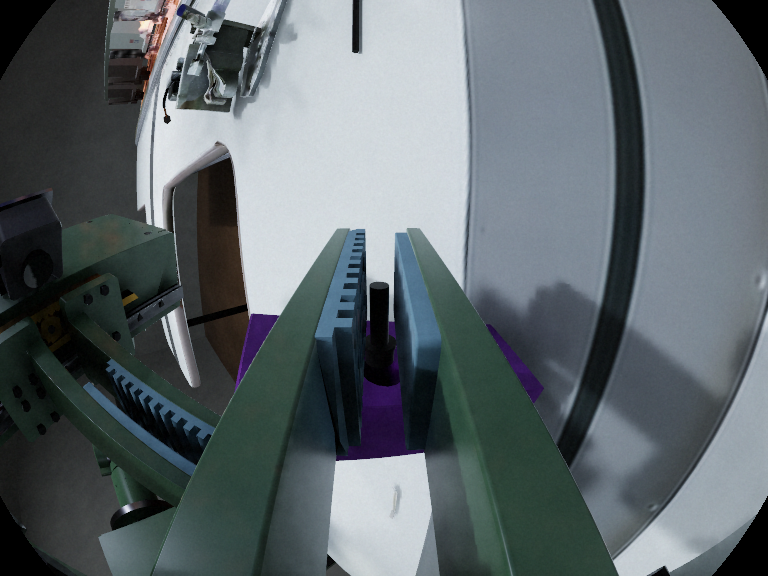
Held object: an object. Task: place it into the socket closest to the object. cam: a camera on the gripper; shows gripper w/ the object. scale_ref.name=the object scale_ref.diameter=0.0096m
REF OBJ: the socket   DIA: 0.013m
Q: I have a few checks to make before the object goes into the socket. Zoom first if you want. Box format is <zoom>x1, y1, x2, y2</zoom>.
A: <zoom>320, 240, 490, 410</zoom>
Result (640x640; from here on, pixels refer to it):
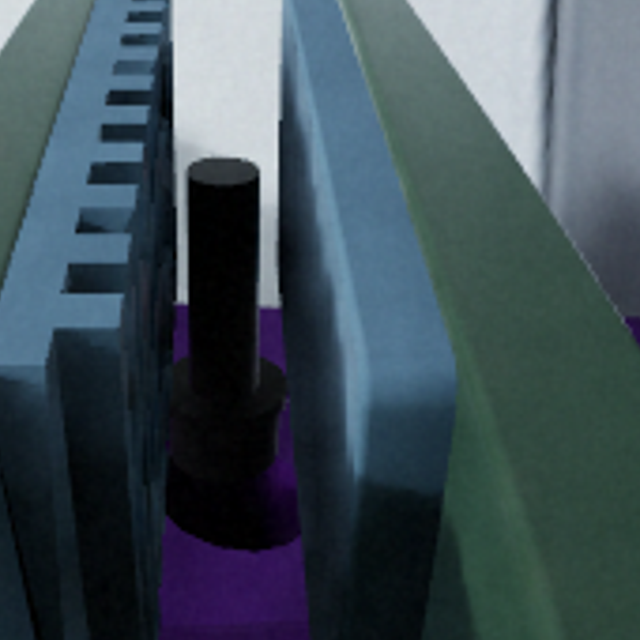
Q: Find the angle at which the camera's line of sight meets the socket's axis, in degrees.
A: 49 degrees
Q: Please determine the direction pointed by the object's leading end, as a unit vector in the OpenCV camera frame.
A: [-0.01, 0.92, 0.40]
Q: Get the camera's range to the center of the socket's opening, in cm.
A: 9.0 cm
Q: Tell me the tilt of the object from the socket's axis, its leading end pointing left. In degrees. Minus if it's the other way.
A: -12
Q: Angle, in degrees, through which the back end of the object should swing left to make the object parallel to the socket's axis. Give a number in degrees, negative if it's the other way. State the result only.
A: -12
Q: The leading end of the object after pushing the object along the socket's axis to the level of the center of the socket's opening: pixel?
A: (212, 489)
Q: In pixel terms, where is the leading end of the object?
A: (223, 448)
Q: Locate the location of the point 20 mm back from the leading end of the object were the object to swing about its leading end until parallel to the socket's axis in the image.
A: (283, 223)
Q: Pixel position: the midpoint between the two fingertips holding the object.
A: (220, 124)
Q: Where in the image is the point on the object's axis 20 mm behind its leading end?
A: (223, 211)
